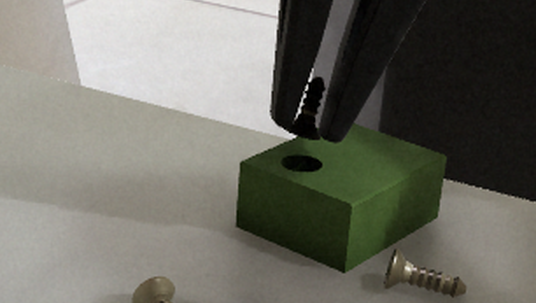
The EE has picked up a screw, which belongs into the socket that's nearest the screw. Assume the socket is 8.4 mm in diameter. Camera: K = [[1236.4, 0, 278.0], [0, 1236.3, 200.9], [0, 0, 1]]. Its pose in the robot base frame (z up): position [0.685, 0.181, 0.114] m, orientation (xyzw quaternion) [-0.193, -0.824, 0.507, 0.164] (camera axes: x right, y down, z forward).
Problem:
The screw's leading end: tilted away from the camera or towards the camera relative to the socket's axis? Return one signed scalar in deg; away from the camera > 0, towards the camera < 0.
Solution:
-15.4

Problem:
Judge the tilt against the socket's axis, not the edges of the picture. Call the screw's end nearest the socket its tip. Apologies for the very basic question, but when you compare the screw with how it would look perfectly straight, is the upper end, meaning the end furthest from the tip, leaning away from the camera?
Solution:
Yes

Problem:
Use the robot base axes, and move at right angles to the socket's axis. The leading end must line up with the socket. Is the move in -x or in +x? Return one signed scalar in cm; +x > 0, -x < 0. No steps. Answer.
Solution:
-0.04

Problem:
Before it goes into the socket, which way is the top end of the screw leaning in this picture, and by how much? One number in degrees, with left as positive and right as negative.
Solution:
-12.2°

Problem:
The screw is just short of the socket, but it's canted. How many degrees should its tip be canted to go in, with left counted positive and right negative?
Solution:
-12.2°
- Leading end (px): (301, 135)
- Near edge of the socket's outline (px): (300, 172)
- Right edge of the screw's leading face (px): (319, 141)
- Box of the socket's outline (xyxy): [280, 154, 322, 172]
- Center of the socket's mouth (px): (301, 163)
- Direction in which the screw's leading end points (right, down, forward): [-0.29, 0.94, 0.18]

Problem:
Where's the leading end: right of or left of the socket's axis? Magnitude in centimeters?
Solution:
0.06 cm left
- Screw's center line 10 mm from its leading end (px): (316, 86)
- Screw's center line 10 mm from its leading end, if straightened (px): (305, 87)
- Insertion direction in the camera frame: [-0.07, 0.90, 0.43]

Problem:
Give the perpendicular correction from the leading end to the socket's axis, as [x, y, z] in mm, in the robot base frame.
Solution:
[-0.4, 0.5, 0.0]
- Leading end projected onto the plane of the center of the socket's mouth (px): (298, 162)

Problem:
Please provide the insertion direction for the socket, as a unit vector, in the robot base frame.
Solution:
[0.00, 0.00, -1.00]
